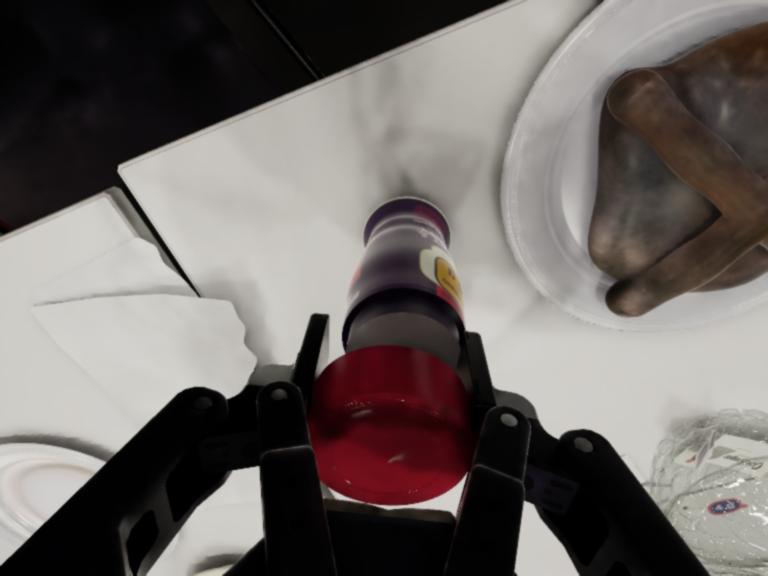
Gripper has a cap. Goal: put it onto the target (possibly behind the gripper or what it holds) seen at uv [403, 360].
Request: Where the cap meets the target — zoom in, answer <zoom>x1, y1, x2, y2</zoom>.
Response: <zoom>250, 260, 520, 530</zoom>
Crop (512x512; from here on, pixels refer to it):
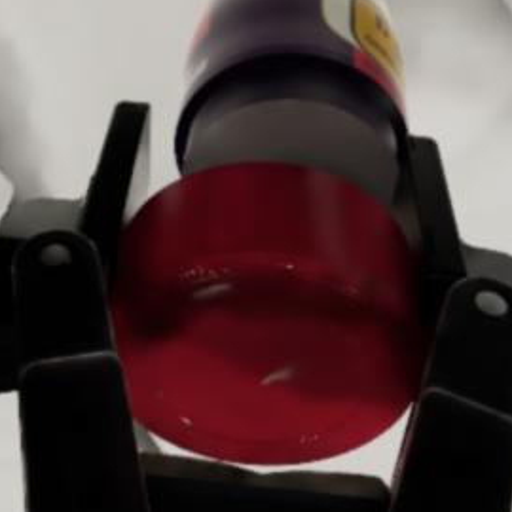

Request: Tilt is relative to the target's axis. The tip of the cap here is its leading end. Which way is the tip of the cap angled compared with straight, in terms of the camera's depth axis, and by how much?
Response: Toward the camera, 1.7°

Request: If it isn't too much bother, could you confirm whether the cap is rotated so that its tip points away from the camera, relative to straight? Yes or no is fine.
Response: No

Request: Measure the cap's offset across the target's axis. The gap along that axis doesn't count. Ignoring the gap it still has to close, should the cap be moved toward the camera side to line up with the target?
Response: Yes

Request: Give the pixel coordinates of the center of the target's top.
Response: (290, 191)

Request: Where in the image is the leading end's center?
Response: (264, 273)

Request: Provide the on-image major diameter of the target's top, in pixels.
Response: 219 px

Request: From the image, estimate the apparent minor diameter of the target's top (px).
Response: 169 px

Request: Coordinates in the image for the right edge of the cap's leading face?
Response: (412, 280)

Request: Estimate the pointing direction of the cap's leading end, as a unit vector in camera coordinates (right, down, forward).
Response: [0.05, -0.53, 0.84]

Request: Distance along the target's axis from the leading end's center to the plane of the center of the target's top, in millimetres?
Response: 19 mm

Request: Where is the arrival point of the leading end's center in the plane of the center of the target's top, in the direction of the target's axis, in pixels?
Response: (269, 200)

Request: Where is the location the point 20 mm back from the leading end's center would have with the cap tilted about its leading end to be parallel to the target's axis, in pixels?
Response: (259, 369)
